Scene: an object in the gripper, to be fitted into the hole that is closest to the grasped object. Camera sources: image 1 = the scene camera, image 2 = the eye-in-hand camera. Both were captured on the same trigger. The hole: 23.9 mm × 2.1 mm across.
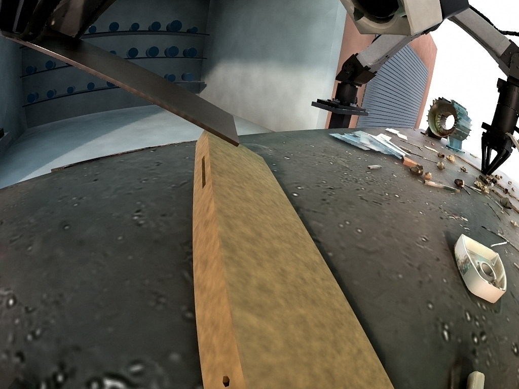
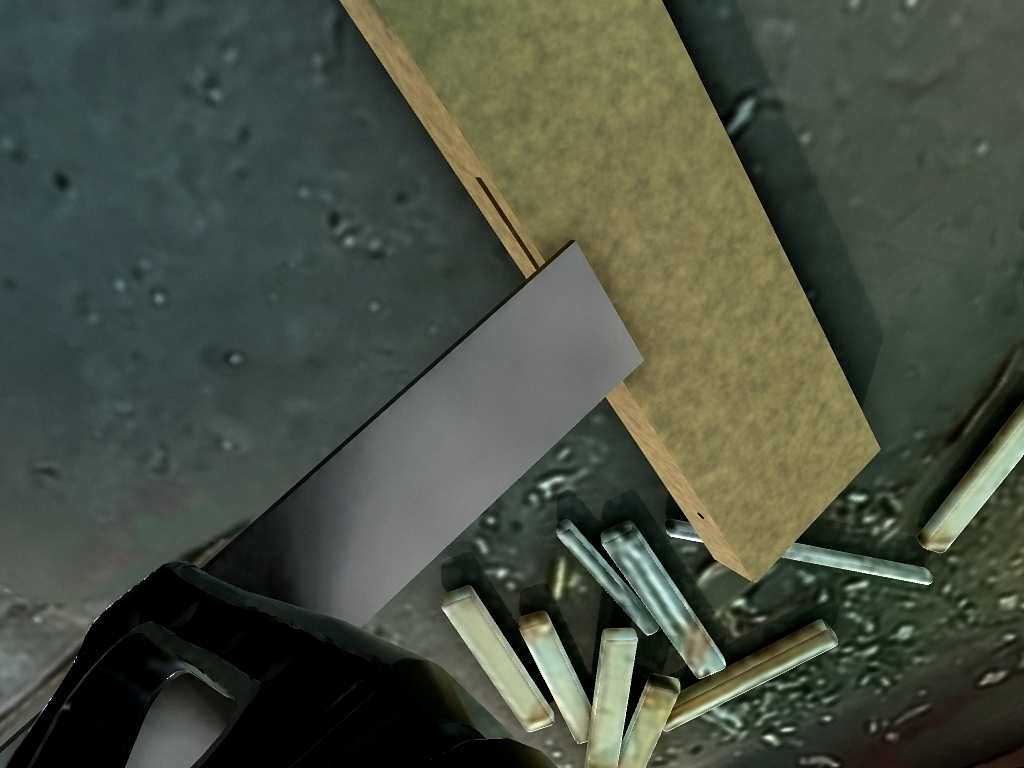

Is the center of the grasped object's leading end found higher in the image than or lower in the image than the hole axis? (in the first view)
Higher

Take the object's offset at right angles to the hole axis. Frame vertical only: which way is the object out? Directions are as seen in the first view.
Toward the top

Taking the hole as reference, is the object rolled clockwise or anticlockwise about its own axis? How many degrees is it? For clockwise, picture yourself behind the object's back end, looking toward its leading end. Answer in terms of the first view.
Clockwise, 6 degrees

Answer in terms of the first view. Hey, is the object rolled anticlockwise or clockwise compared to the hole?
Clockwise

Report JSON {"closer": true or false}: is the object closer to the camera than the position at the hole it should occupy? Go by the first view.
{"closer": true}

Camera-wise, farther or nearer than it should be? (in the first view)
Nearer

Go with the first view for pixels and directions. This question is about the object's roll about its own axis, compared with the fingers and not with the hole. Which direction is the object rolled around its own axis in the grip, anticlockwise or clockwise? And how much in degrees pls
Clockwise, 5 degrees

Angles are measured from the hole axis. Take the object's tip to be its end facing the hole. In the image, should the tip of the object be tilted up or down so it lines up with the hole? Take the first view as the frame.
down

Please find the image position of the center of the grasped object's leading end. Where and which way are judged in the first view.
(234, 129)

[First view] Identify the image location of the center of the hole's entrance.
(203, 169)

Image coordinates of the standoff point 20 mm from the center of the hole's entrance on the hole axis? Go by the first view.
(153, 144)

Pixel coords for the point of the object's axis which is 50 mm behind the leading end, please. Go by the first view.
(87, 54)

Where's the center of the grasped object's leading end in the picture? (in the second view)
(609, 302)

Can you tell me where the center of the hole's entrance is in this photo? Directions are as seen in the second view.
(519, 240)

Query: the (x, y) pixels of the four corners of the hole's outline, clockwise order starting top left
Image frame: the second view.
(474, 177), (480, 177), (560, 299), (554, 297)

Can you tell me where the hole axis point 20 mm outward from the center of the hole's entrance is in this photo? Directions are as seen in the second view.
(424, 323)

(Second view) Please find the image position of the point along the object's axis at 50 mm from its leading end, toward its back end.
(339, 550)

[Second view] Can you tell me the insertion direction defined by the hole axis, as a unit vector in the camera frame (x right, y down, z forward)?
[0.72, -0.66, 0.21]

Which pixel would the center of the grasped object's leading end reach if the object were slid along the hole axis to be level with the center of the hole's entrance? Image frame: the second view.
(614, 298)

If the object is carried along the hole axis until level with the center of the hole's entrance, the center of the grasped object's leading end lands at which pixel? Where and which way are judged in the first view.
(237, 130)
